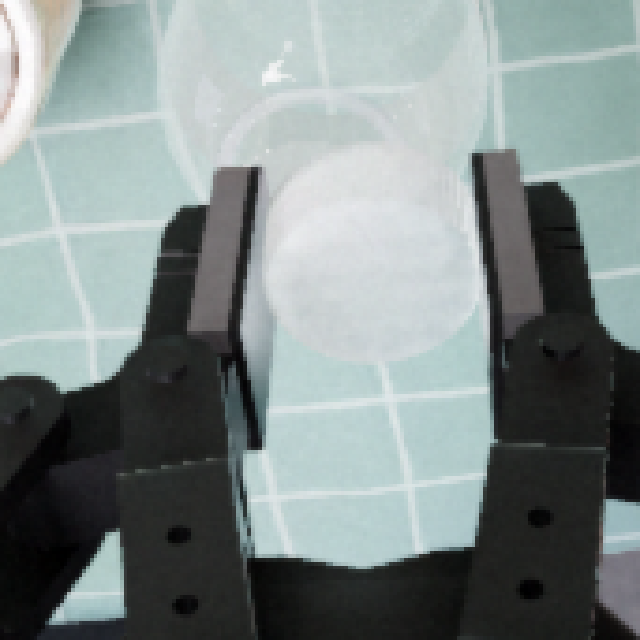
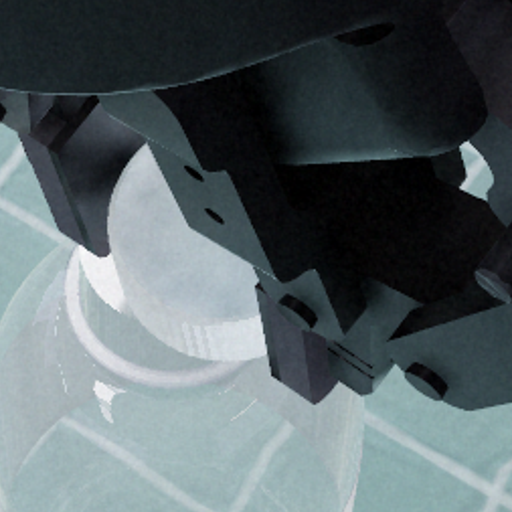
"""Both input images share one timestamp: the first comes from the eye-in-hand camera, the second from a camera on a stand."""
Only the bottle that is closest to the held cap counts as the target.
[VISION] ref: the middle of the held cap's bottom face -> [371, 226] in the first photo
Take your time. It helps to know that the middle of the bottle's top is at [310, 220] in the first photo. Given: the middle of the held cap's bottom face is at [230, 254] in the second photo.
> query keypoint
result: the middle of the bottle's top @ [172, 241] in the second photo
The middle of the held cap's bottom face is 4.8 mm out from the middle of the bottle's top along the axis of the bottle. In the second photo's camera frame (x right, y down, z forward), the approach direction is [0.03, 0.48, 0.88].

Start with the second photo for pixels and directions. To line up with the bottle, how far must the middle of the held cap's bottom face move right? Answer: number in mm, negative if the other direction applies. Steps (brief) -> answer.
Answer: Leading end at [230, 254], bottle at [172, 241]
Gap along the axis ≈ 4.8 mm
Pushed straight on, it lands at [229, 271]
Its miss has a component of 57.7 px right
Scale that way ≈ 7.36 px/mm
Offset = 57.7 / 7.36 = 7.8 mm
Answer: -7.8

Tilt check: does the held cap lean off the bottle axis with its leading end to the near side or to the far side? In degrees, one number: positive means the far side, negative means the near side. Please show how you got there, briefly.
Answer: If it were straight, the held cap would be seen about 29° from end-on
It's seen about 22° from end-on
Its back end leans 29 - 22 = 7° to the near side, so its leading end points to the far side
Answer: 7

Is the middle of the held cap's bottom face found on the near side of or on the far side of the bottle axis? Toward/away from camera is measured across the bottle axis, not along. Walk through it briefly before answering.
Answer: The second photo: leading end at [230, 254], bottle at [172, 241]
The first photo: leading end at [371, 226], bottle at [310, 220]
Let g be the gap along the axis, d the offset away from the second photo's camera, and s the offset to the right in the second photo
s ≈ 7.8 mm
In the second photo it looks -1.8 mm out along the axis: 0.49 g + 0.87 d - 0.02 s = -1.8
In the first photo it looks 0.1 mm out along the axis: 0.48 g - 0.6 d - 0.63 s = 0.1
Solving: g = 4.7 mm, d = -4.6 mm
Answer: Near side
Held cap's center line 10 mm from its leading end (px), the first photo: [372, 271]
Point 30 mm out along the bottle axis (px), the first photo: [301, 332]
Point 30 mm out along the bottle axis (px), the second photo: [172, 123]
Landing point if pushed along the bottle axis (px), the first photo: [371, 210]

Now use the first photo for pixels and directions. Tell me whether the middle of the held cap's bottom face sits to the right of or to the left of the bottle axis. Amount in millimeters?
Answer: Right, 8.8 mm

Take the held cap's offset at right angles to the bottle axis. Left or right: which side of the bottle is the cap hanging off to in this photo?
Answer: right
